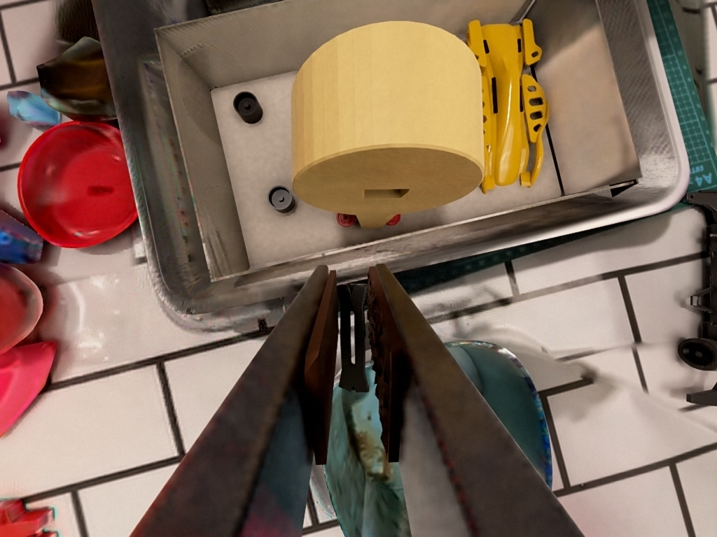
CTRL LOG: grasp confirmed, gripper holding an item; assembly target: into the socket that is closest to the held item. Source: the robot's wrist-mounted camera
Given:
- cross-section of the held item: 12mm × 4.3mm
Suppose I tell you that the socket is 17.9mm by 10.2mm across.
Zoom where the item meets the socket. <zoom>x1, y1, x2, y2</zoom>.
<zoom>260, 150, 540, 430</zoom>
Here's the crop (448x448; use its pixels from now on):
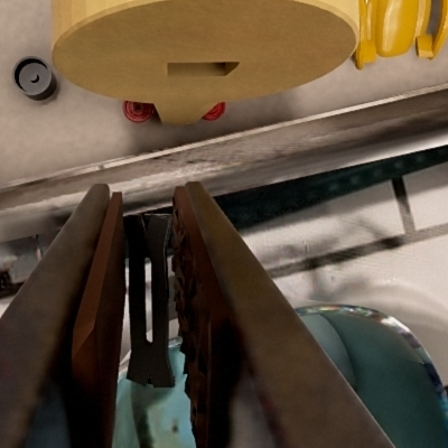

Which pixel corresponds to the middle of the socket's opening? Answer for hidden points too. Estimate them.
x=199, y=69

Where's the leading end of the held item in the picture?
x=149, y=213

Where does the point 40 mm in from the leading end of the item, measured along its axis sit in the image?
x=152, y=383

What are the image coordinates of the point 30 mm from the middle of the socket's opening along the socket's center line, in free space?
x=201, y=192

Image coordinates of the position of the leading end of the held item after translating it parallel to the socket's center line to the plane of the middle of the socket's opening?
x=146, y=67

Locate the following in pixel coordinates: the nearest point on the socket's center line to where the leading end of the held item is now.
x=202, y=211

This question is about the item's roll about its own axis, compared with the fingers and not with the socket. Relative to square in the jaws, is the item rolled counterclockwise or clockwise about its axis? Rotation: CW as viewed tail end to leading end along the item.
Counterclockwise

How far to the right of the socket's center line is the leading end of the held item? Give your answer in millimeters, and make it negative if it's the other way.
-12.6

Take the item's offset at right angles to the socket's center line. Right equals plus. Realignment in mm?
12.6 mm

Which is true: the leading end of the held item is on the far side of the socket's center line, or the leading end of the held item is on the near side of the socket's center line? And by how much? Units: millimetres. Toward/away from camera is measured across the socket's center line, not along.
Near side, 3.1 mm

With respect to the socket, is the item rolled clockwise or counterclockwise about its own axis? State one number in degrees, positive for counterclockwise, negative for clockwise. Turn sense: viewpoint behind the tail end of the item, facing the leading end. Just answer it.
21

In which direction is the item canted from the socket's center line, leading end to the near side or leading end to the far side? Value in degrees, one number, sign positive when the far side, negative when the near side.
-1
